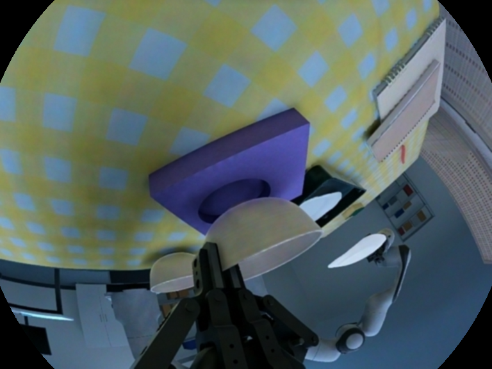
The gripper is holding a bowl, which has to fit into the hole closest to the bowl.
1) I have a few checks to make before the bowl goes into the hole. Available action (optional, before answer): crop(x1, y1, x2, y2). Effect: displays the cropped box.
crop(160, 150, 310, 300)
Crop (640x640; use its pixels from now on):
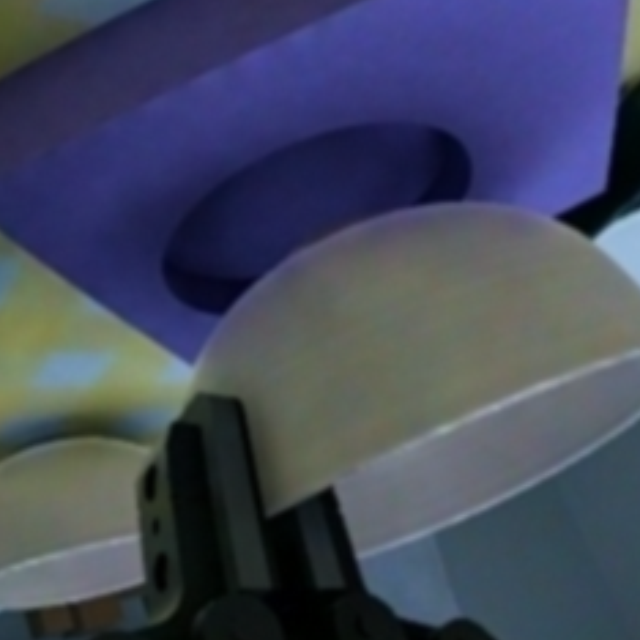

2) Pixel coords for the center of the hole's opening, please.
(322, 232)

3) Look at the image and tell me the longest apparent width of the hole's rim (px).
330 px

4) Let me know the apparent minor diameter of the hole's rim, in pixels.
159 px

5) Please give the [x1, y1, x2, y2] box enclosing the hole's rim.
[162, 121, 471, 316]

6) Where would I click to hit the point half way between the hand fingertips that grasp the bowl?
(228, 456)

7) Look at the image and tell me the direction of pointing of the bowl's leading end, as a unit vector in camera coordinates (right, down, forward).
[-0.37, -0.74, 0.56]

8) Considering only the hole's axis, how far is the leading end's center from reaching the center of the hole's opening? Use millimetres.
15 mm

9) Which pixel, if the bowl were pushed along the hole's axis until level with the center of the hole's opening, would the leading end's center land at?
(335, 218)

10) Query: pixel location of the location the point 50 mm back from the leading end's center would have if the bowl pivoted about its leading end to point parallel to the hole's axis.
(441, 453)

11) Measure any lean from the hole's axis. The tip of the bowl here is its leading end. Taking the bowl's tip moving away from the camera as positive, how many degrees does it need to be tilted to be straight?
-2°

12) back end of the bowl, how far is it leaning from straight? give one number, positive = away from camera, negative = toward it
-2°
